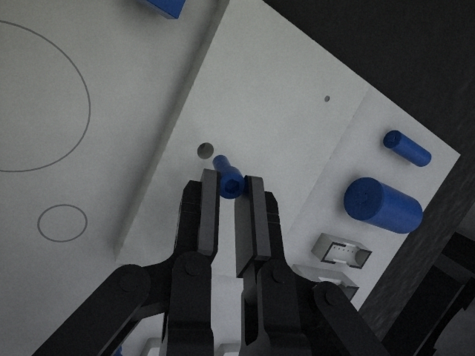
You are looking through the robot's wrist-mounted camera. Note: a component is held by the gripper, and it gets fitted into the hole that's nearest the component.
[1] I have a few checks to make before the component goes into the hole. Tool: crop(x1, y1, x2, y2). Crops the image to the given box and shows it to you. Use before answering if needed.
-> crop(180, 110, 280, 210)
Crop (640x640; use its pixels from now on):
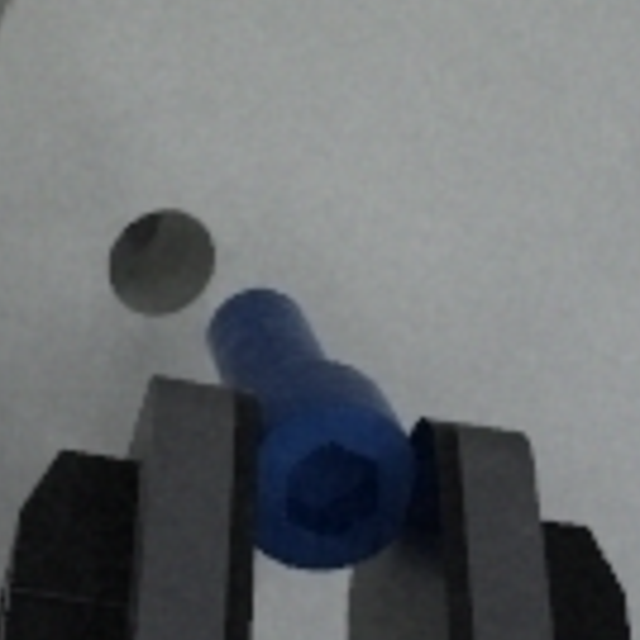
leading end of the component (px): (256, 332)
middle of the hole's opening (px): (162, 264)
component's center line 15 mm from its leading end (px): (294, 415)
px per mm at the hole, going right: 11.9
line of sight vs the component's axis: 25°
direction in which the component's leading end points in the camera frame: [-0.23, -0.43, 0.87]
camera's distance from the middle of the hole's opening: 16.3 cm
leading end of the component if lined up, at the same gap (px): (220, 319)
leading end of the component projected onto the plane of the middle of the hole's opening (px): (196, 277)
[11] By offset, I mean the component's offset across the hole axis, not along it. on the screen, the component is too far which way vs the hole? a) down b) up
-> a
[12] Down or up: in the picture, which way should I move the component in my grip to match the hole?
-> up
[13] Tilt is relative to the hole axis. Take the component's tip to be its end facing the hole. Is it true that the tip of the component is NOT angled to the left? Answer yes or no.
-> yes
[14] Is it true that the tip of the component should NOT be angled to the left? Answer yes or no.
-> no
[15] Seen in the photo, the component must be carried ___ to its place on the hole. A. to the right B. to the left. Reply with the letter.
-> B
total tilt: 12°
